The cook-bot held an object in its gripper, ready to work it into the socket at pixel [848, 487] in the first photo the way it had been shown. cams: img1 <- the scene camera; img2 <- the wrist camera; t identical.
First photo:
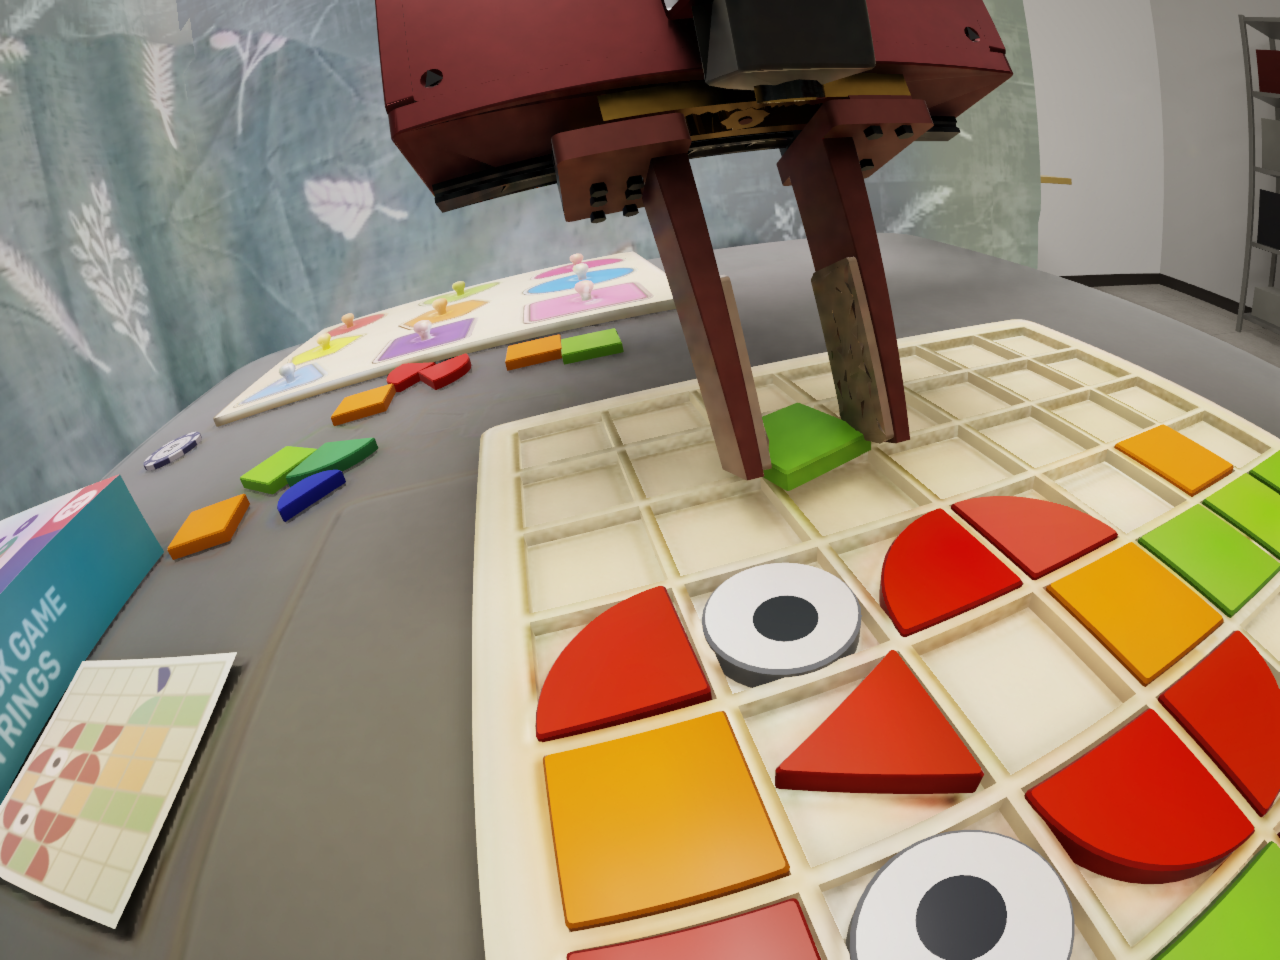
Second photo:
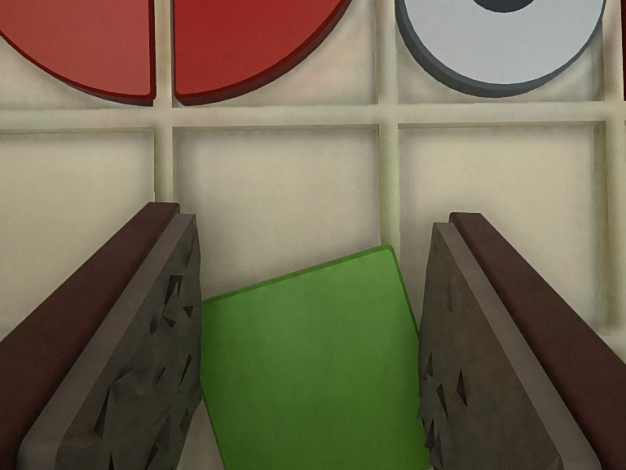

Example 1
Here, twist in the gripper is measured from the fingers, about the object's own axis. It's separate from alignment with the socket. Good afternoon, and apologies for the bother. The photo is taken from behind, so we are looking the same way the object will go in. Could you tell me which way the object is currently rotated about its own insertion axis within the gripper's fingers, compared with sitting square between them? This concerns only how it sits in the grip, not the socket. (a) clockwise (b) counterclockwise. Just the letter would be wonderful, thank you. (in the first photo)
b
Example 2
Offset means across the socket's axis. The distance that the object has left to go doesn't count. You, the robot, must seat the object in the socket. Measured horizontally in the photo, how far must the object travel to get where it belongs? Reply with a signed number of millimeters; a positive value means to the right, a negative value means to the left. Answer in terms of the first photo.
+12 mm
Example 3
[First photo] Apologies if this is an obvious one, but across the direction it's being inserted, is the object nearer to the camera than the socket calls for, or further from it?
further
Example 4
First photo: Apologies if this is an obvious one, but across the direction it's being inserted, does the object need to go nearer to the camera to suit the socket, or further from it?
nearer
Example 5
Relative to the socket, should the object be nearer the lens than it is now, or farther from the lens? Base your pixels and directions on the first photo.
Nearer
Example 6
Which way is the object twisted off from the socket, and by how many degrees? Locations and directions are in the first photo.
Counterclockwise, 16°
